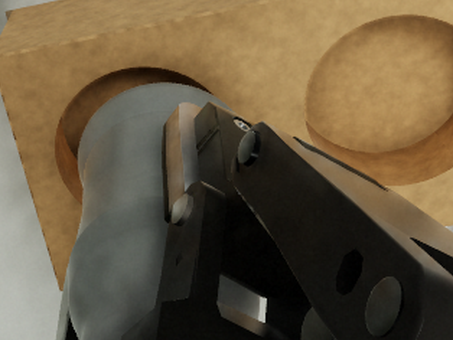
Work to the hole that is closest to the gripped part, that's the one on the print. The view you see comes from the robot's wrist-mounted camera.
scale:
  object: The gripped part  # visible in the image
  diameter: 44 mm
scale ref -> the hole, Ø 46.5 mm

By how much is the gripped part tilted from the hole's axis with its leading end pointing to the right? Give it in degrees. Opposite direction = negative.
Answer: 1
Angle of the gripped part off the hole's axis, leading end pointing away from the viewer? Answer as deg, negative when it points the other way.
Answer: -3
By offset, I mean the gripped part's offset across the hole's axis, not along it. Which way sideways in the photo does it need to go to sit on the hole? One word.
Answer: left
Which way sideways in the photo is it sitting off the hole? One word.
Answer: right
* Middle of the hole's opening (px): (145, 150)
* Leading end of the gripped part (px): (165, 159)
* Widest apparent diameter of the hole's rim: 182 px
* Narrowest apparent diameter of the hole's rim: 161 px
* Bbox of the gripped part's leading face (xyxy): [78, 81, 253, 231]
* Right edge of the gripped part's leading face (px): (254, 160)
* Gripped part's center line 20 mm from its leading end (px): (164, 207)
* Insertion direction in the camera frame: [0.04, -0.30, 0.95]
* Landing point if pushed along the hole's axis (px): (165, 151)
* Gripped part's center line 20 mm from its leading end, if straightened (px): (167, 203)
